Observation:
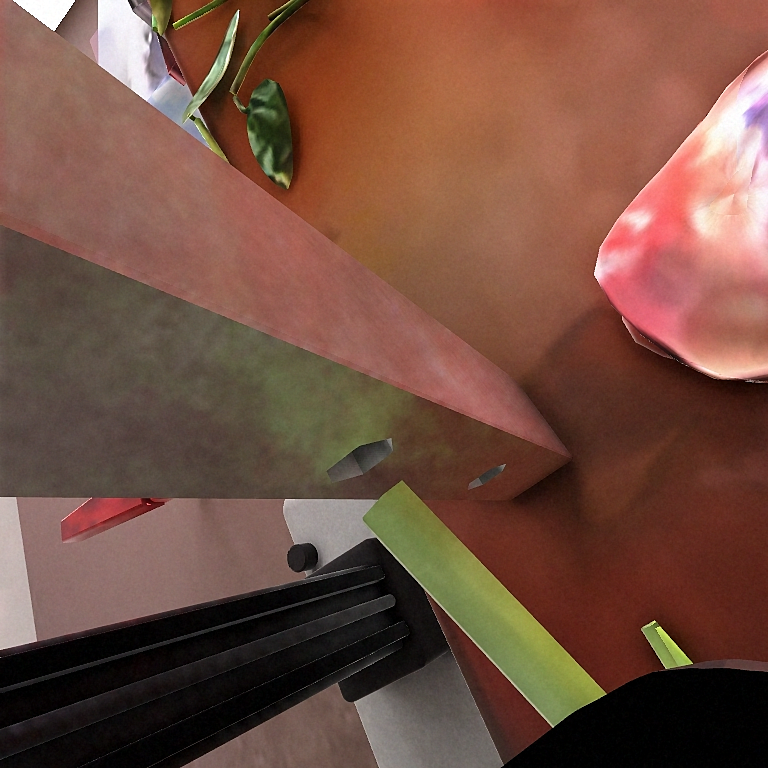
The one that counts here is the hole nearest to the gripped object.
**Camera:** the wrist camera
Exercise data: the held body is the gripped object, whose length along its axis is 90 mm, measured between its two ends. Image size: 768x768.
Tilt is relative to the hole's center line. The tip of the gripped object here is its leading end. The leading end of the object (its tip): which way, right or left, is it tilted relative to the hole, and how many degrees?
Left, 14°

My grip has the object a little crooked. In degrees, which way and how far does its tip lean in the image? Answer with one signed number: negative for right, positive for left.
14°

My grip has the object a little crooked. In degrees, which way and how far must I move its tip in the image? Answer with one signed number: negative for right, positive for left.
-14°

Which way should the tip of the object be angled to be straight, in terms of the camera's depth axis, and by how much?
Away from the camera, 6°

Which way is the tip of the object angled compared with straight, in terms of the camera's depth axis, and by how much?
Toward the camera, 6°
